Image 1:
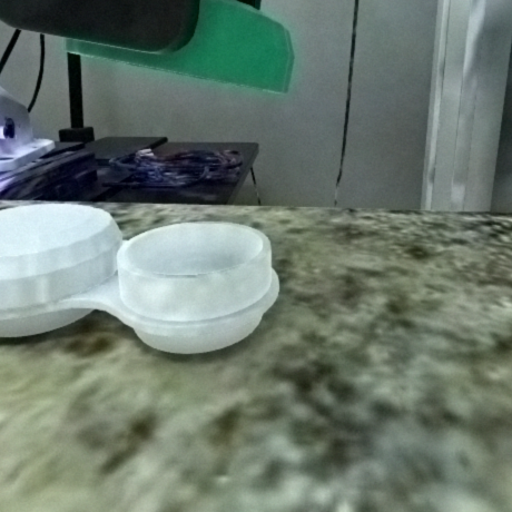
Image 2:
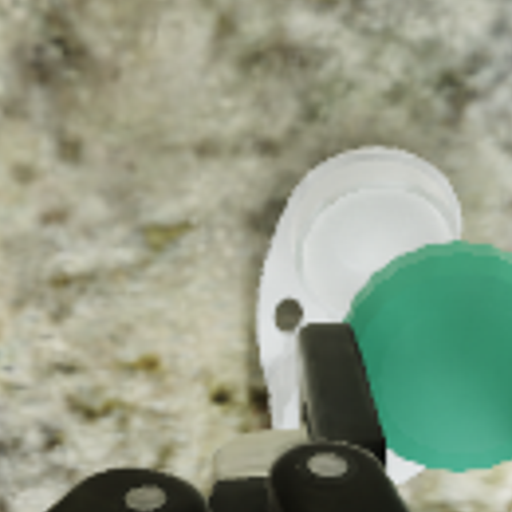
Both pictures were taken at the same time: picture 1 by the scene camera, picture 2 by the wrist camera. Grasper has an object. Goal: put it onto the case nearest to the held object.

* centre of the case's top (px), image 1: x=196, y=245
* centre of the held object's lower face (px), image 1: x=182, y=74
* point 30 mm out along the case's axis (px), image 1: x=186, y=73
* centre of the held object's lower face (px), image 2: x=453, y=348
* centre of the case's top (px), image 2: x=377, y=255
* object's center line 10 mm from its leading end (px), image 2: x=463, y=379
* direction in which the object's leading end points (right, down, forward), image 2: [0.07, -0.31, 0.95]
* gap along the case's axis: 30 mm
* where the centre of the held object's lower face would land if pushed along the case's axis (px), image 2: x=417, y=245
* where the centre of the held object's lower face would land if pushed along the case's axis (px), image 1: x=193, y=259

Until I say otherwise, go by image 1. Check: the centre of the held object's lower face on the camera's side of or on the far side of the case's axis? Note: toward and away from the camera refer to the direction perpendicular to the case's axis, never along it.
camera's side

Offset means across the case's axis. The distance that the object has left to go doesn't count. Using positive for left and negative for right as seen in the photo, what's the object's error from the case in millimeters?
+1 mm

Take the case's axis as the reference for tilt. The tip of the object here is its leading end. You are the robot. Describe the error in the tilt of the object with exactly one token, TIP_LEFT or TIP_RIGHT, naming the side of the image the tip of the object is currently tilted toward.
TIP_LEFT

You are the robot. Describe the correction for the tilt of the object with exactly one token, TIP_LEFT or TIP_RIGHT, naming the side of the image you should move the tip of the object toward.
TIP_RIGHT
